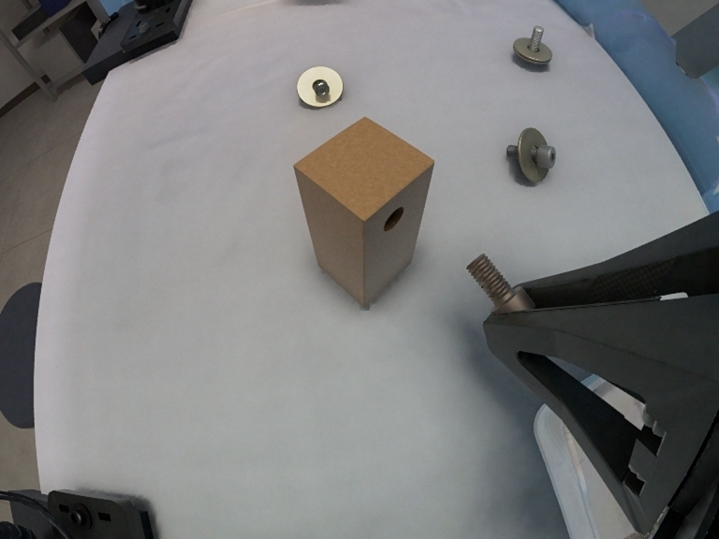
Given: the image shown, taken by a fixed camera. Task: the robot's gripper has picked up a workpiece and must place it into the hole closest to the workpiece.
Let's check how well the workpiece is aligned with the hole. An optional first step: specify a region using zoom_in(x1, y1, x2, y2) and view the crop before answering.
zoom_in(370, 150, 570, 350)
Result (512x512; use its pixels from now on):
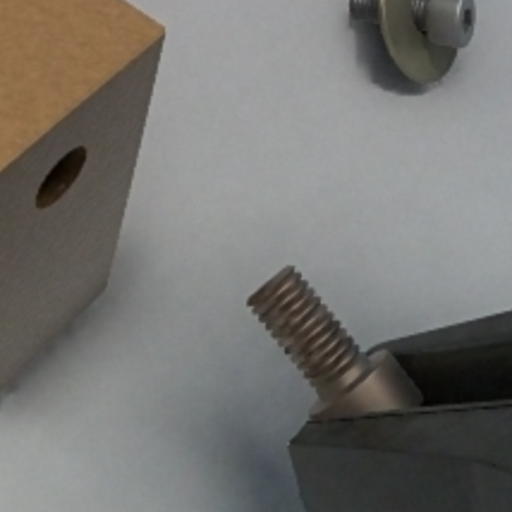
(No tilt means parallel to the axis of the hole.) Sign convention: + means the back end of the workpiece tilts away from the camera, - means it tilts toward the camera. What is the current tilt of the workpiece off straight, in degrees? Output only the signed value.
+7
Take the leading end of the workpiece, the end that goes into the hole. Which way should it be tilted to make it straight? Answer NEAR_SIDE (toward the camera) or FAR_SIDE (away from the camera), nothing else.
FAR_SIDE
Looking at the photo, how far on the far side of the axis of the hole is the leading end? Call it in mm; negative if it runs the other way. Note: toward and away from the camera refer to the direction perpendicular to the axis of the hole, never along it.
-0.6
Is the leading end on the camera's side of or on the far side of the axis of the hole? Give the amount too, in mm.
0.6 mm to the camera's side
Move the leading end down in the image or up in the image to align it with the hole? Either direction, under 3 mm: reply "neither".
down
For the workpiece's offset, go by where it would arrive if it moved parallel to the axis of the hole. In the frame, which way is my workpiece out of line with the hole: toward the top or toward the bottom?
top
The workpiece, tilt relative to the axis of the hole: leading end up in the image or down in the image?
up
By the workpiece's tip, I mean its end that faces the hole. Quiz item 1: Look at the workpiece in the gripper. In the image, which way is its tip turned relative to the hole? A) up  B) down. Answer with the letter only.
A
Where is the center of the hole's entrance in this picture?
[61, 178]
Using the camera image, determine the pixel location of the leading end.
[267, 282]
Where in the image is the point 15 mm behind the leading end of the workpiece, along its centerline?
[342, 375]
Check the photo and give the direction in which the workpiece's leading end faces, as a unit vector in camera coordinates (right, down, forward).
[-0.62, -0.77, 0.16]
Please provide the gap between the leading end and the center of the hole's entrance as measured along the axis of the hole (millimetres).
30.0
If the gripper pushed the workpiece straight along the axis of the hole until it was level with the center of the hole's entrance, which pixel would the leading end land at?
[87, 141]
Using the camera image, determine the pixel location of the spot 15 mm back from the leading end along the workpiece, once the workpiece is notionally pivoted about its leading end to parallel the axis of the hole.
[360, 358]
